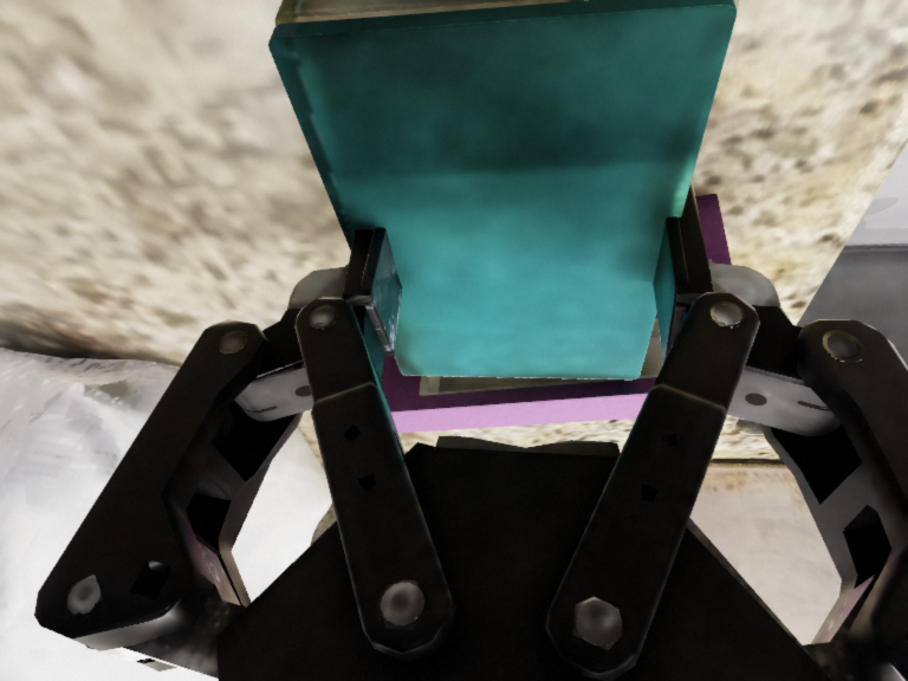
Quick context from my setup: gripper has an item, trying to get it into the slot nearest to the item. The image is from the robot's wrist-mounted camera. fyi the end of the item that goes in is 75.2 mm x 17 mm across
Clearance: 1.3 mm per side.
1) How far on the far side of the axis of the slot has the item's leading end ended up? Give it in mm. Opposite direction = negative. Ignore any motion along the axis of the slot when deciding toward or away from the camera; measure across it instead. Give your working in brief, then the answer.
Leading end at [519, 355], slot at [539, 358]
Gap along the axis ≈ 9.6 mm
Pushed straight in, it lands at [525, 369]
Its miss has a component of 5.5 px toward the camera
Scale that way ≈ 2.6 px/mm
Offset = 5.5 / 2.6 = 2.1 mm
Final answer: -2.1
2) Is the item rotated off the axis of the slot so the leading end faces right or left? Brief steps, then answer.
Leading end at [519, 355]
50 mm back along its center line: [512, 254]
If it were straight, that would be at [475, 260]
The difference has a component of 36.1 px right
At about 4.0 px/mm, that's 36.1 / 4.0 = 9.0 mm
Its rear end leans asin(9.0 / 50) = 10° that way, so its leading end points left
Final answer: Left
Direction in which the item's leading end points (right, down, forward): [0.12, 0.53, 0.84]
